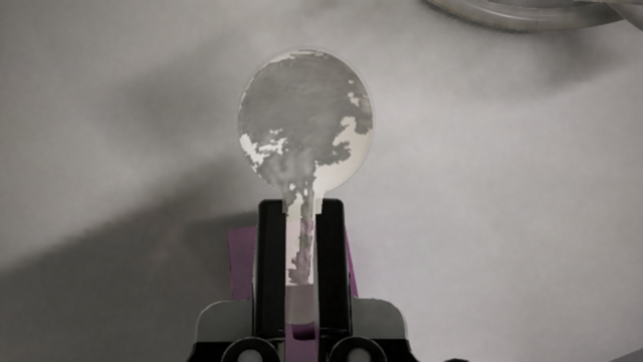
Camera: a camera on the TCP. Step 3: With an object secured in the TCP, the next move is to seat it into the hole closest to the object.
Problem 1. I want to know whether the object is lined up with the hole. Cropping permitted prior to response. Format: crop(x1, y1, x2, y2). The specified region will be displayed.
crop(220, 232, 350, 362)
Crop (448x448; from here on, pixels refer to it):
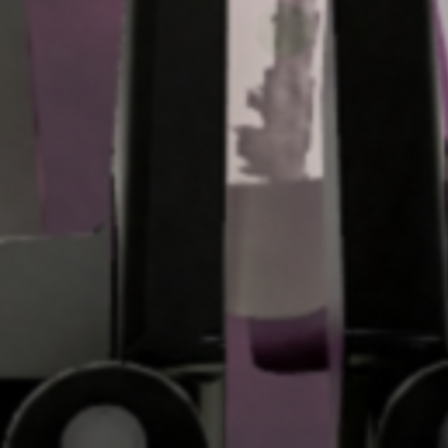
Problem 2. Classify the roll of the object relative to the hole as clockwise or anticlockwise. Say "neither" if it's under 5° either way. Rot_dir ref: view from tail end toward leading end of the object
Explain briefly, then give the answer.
Across its leading end, its midline runs from (222, 307) to (311, 310)
Matched to the hole, that would run from (222, 314) to (310, 303)
So it's rolled about 9° clockwise
So: clockwise
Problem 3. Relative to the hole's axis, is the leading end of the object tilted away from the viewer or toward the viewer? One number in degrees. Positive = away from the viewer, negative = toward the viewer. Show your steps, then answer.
Leading end at (266, 308)
50 mm back along its center line: (279, 48)
If it were straight, that would be at (281, 115)
The difference has a component of 68.1 px away from the viewer
At about 12.26 px/mm, that's 68.1 / 12.26 = 5.6 mm
Its tail end leans asin(5.6 / 50) = 6° that way, so its leading end points toward the viewer
So: -6
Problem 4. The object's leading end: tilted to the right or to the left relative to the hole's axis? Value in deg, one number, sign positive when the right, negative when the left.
1
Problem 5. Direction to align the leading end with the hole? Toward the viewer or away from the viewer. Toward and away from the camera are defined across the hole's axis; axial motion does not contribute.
toward
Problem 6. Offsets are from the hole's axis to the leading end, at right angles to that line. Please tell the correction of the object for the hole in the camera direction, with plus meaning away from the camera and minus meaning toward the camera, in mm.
-1.4 mm
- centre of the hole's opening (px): (330, 338)
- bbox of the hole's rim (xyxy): [247, 298, 410, 374]
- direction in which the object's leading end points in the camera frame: [-0.05, 0.58, 0.81]
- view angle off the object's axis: 23°
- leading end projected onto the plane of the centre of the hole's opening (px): (266, 316)
